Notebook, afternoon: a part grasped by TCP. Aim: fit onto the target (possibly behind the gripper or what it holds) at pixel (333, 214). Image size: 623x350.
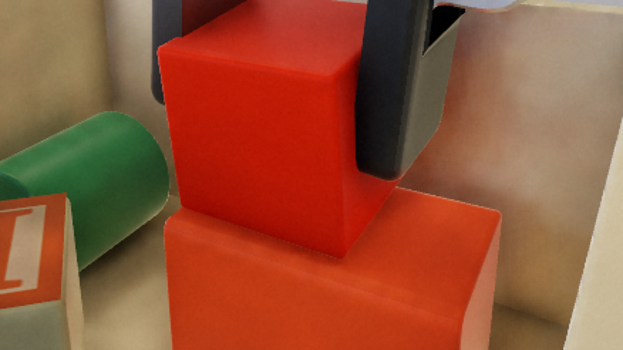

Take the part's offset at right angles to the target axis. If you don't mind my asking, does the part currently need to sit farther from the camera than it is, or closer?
closer
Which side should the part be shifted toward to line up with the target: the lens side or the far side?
the lens side
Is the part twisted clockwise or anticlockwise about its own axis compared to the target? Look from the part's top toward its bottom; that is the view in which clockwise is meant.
clockwise
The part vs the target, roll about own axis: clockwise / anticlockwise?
clockwise
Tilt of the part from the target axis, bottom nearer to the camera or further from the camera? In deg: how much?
further, 4.9°
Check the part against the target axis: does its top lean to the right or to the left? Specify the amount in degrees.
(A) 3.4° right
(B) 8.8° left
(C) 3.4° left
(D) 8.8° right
C
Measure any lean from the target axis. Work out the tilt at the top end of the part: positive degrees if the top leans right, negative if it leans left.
-3.4°
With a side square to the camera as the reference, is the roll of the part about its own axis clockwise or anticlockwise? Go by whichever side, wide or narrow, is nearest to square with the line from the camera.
clockwise
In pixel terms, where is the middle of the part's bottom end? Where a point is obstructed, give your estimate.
[299, 185]
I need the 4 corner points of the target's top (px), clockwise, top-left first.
[160, 220], [250, 148], [504, 207], [463, 316]
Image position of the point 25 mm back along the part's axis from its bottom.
[289, 50]
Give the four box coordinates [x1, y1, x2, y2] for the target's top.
[160, 148, 504, 316]
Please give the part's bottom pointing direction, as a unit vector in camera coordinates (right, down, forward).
[0.10, 0.92, 0.37]
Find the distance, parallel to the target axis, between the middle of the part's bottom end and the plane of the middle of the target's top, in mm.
1.8 mm
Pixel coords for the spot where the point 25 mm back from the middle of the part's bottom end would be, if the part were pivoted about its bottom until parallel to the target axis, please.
[299, 45]
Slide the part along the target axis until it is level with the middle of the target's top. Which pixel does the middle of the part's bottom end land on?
[299, 195]
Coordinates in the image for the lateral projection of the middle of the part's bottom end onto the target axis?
[333, 204]
